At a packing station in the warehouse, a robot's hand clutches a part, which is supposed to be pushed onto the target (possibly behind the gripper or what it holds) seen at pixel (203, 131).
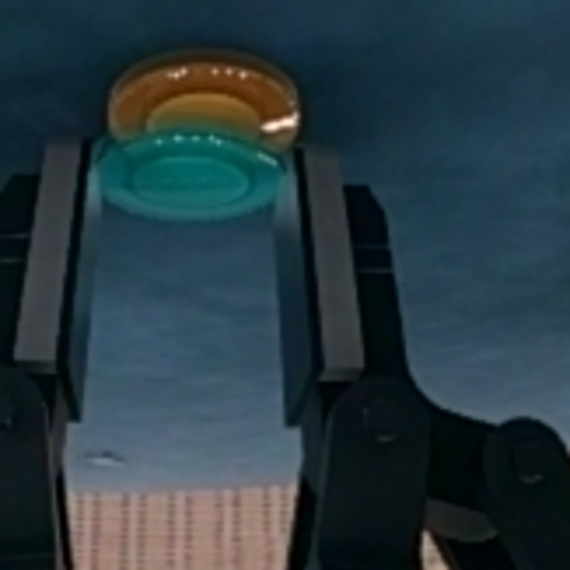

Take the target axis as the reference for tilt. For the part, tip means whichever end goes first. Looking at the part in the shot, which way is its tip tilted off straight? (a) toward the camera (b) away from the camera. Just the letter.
a
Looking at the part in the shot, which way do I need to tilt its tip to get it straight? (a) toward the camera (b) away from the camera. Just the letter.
b
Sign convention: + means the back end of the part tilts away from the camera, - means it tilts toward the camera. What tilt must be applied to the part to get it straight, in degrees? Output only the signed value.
-3
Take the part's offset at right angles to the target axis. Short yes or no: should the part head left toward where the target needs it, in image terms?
No
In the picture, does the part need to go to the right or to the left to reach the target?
It needs to go to the right.
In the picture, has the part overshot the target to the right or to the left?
It has overshot to the left.
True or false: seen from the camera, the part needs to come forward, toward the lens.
True
